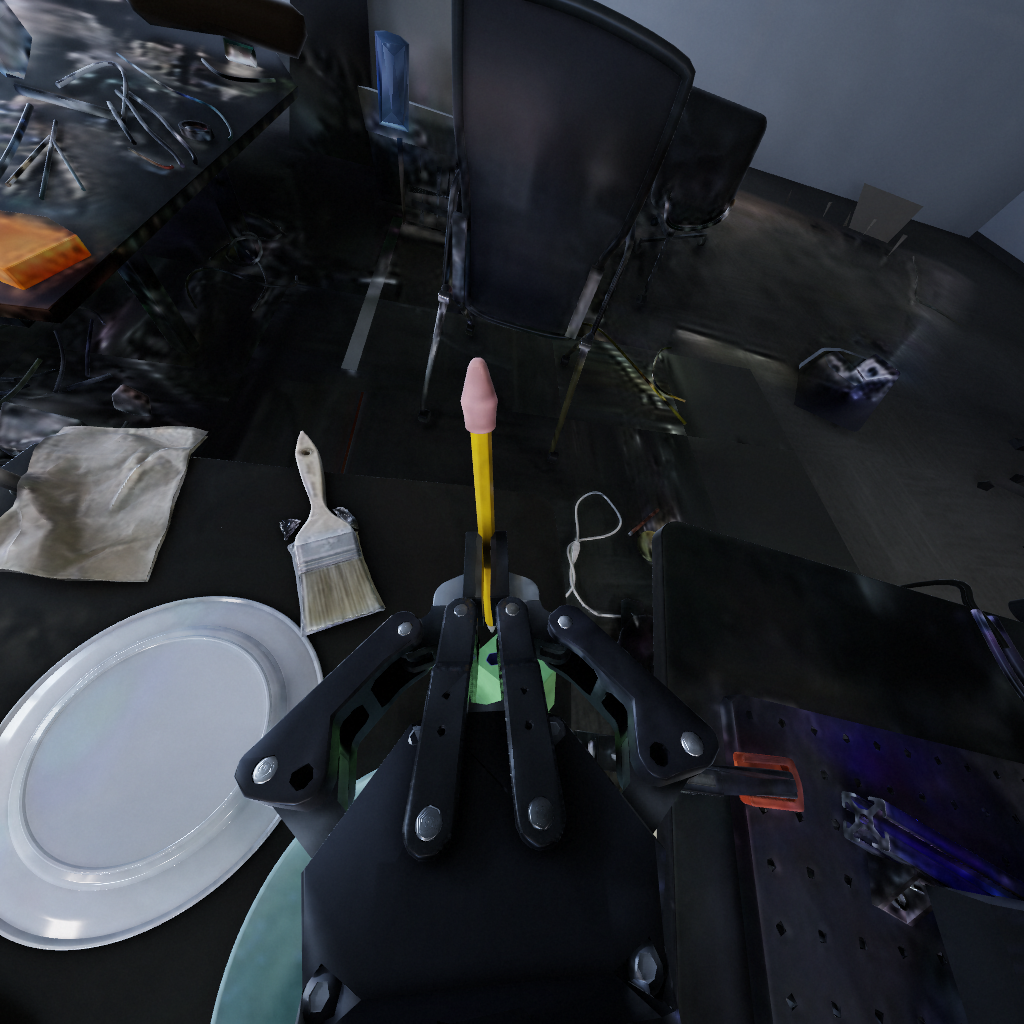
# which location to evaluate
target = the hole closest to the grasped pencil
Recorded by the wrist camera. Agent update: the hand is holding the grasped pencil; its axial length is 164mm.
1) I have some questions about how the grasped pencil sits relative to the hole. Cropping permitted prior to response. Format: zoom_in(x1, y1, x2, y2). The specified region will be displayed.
zoom_in(440, 560, 550, 670)
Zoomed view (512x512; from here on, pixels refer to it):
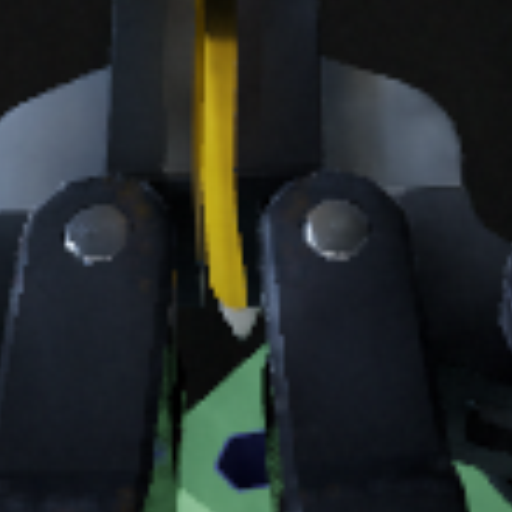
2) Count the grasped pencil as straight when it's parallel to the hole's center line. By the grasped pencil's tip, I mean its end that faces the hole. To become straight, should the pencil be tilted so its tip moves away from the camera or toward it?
It should be tilted so its tip moves toward the camera.
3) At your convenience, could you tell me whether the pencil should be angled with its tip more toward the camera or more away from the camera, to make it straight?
Toward
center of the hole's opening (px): (252, 460)
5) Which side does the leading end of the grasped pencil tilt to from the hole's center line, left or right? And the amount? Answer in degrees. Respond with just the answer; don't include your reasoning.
left, 0.7 degrees
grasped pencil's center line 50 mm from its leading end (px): (230, 110)
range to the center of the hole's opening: 24.7 cm
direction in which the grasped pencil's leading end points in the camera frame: [-0.01, 0.75, 0.66]
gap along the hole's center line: 24 mm
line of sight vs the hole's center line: 38.4 degrees
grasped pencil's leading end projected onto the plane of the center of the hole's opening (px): (251, 459)
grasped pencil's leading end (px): (243, 341)
